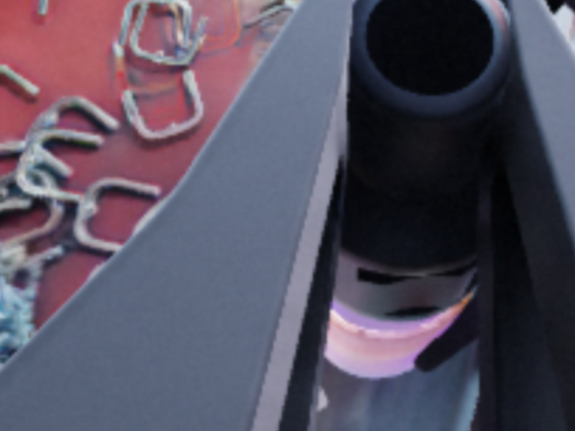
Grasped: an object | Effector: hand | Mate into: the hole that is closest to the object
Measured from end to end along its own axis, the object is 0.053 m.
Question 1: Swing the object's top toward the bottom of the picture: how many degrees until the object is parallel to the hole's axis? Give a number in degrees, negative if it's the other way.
1
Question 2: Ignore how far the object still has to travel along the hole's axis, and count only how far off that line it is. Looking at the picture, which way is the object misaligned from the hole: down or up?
Down
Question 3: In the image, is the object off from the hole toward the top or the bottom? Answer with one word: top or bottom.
bottom
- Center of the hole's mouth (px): [391, 247]
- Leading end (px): [400, 220]
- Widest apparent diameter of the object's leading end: 205 px
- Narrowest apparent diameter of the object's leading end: 196 px
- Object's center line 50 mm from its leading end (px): [427, 52]
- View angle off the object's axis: 16 degrees
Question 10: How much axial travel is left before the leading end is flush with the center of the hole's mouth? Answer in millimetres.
Can't tell exactly from nearly end-on: roughly 24 to 40 mm. A side view would settle it.
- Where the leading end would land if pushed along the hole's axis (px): [389, 270]
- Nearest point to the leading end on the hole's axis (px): [403, 193]
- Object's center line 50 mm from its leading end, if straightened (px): [435, 62]
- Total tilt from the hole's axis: 1 degree
